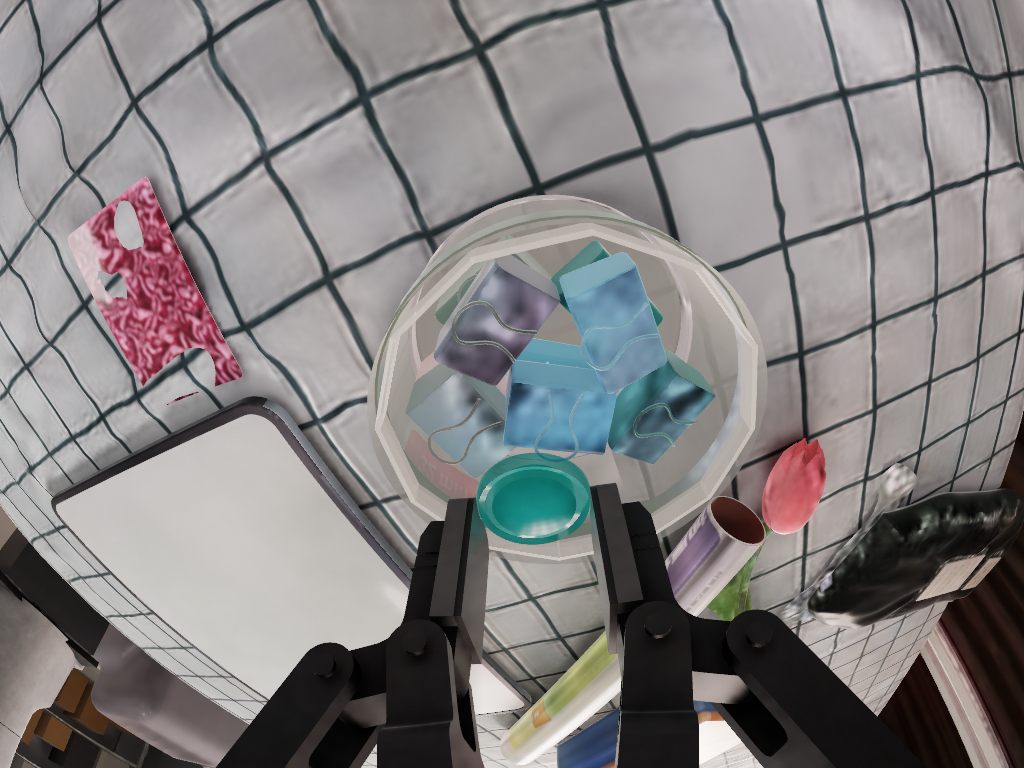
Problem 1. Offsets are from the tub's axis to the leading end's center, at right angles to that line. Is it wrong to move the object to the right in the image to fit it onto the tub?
No

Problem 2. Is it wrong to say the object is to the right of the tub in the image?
Yes

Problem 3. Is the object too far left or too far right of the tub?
left

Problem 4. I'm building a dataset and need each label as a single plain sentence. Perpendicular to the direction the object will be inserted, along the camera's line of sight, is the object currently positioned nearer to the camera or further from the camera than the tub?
It is positioned further from the camera.
